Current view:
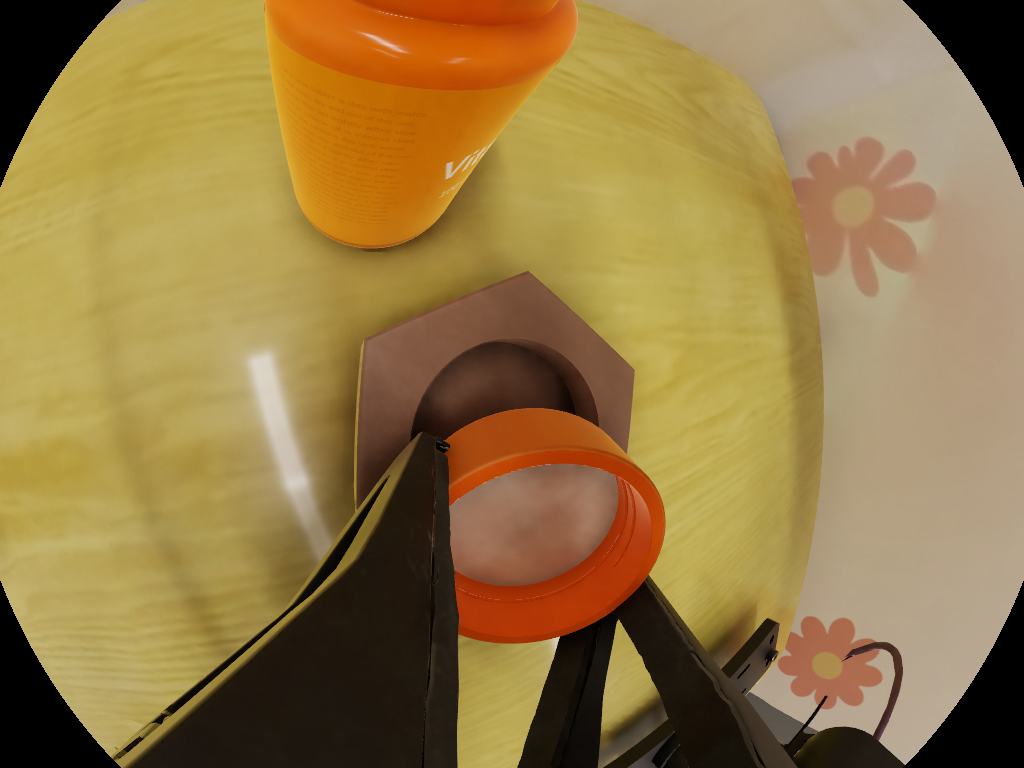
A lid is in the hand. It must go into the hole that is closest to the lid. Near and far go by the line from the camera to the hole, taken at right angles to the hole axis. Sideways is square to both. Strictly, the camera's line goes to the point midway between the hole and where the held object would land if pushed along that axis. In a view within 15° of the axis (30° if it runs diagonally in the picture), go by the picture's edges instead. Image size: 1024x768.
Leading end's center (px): (523, 510)
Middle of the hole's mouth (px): (515, 443)
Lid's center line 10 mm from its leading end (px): (532, 539)
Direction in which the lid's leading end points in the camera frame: [-0.16, -0.29, 0.94]
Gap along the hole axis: 11 mm

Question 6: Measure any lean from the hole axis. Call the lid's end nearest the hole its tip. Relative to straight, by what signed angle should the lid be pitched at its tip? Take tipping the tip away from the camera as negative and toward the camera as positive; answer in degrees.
+4°

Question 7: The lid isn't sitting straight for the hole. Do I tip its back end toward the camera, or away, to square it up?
Away

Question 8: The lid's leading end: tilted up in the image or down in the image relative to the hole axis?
Up

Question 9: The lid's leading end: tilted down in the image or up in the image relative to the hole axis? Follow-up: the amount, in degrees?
20 degrees up
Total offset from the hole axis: 13 mm
